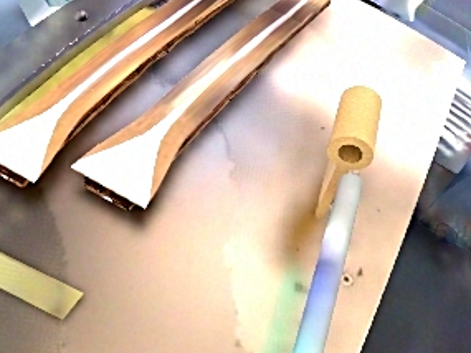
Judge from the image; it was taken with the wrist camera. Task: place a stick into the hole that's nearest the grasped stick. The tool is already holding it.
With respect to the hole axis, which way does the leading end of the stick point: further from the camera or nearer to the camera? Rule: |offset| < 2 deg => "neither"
neither
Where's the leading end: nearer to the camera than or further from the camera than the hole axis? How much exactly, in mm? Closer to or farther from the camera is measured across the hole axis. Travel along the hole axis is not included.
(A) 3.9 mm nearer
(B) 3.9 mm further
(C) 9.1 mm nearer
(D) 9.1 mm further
D
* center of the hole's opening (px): (350, 153)
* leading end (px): (351, 182)
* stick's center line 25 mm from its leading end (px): (342, 217)
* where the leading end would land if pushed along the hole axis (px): (354, 167)
